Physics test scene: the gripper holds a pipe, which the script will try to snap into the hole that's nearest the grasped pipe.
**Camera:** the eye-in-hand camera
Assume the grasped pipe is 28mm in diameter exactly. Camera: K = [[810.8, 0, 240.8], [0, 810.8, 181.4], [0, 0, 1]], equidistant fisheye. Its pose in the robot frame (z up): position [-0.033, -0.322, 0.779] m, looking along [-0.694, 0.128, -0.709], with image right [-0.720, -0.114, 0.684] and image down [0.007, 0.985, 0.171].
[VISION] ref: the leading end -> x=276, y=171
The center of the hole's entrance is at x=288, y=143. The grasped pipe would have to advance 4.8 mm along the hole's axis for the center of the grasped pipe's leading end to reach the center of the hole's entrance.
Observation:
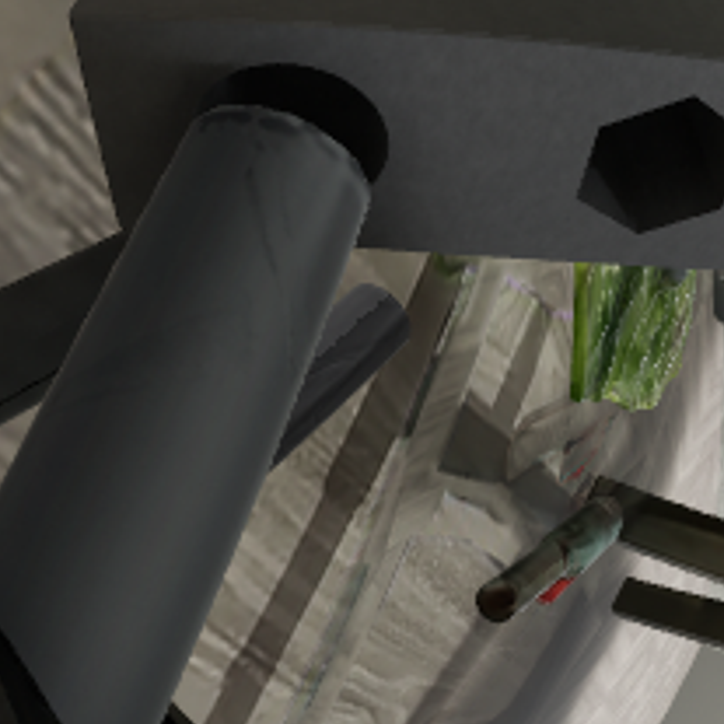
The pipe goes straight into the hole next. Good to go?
No. Tilt the pipe's back end 12° to the right and 10° nearer to the camera, pivoting on its leading end. Shift the pipe 1.0 mm to the right and 1.3 mm nearer to the camera. Then guide it straight in.
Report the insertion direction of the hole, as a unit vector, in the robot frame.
[-0.59, -0.63, -0.50]
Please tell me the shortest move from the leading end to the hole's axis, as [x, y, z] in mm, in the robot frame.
[-0.1, -1.0, 1.4]
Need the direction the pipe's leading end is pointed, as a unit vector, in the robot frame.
[-0.63, -0.73, -0.25]
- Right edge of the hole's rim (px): x=386, y=159
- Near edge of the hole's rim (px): x=302, y=65
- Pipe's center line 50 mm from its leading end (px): x=128, y=496
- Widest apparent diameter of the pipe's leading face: 195 px
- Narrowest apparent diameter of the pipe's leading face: 108 px
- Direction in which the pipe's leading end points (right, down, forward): [0.37, -0.77, 0.53]
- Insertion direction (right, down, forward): [0.15, -0.71, 0.69]
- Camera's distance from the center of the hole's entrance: 11.9 cm
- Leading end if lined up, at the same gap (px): x=285, y=166
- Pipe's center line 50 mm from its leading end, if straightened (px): x=218, y=502
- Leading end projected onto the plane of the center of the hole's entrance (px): x=280, y=148
